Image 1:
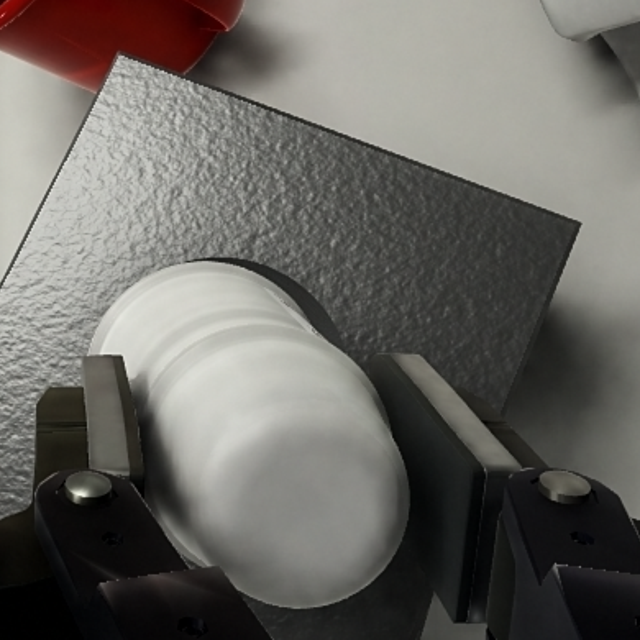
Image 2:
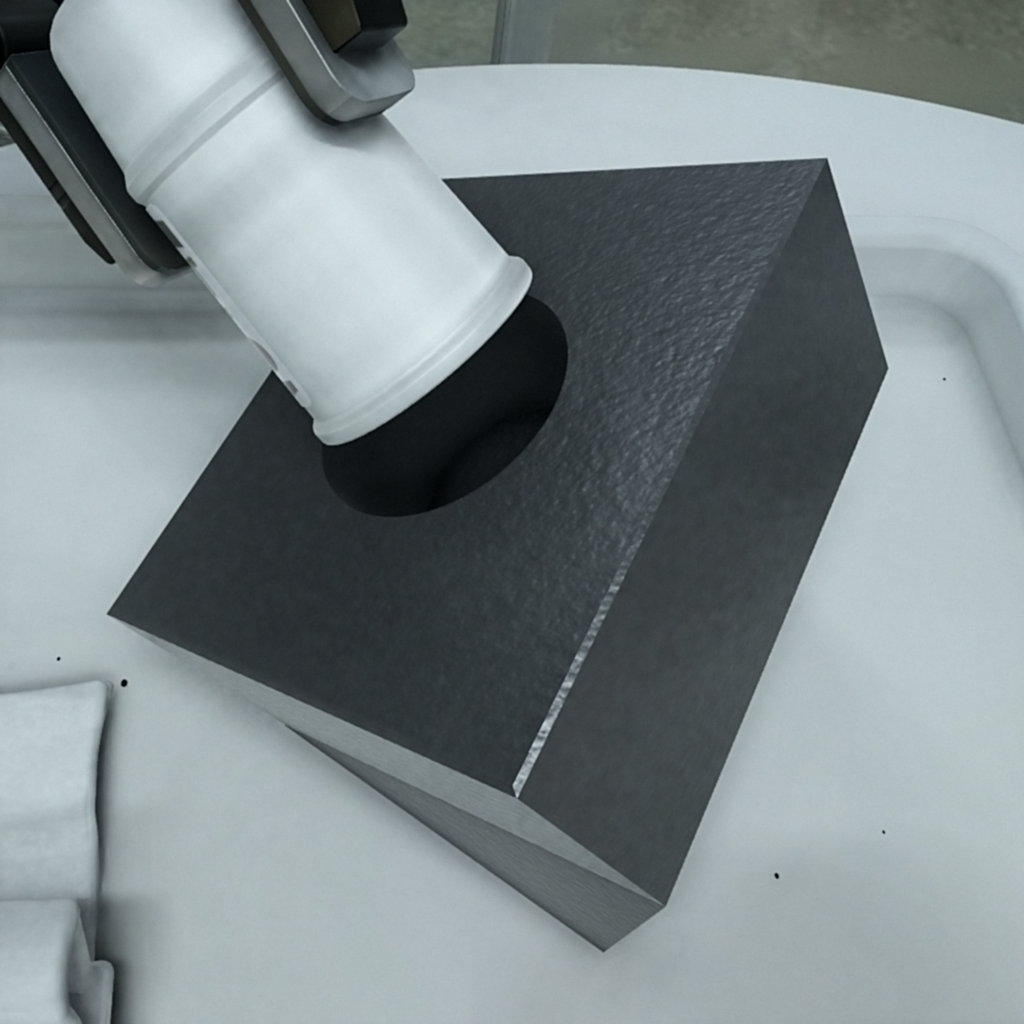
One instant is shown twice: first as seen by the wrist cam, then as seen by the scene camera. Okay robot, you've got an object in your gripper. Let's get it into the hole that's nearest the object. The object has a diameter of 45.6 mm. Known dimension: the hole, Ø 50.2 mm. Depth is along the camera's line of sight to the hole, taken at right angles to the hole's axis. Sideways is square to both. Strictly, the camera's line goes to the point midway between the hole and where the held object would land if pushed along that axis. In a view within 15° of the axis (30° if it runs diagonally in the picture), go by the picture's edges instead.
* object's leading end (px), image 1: (203, 379)
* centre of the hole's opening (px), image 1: (220, 379)
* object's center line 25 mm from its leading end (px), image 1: (228, 412)
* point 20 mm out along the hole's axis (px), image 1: (212, 365)
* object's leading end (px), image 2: (425, 355)
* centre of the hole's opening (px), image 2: (439, 397)
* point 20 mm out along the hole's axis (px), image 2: (376, 321)
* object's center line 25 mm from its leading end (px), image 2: (327, 236)
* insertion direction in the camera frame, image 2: [0.46, 0.53, 0.71]
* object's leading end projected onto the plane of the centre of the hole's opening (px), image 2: (452, 388)
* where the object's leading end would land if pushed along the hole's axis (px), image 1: (207, 384)
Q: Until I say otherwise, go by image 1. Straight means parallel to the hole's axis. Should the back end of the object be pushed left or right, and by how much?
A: Left, 13°
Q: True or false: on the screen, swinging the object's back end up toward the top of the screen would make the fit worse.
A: False
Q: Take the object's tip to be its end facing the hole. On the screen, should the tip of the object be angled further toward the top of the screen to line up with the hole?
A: No
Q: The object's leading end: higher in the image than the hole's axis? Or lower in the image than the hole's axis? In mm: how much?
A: 1.0 mm lower
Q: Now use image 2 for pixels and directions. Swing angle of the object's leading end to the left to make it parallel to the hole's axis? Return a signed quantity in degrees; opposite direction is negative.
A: 1
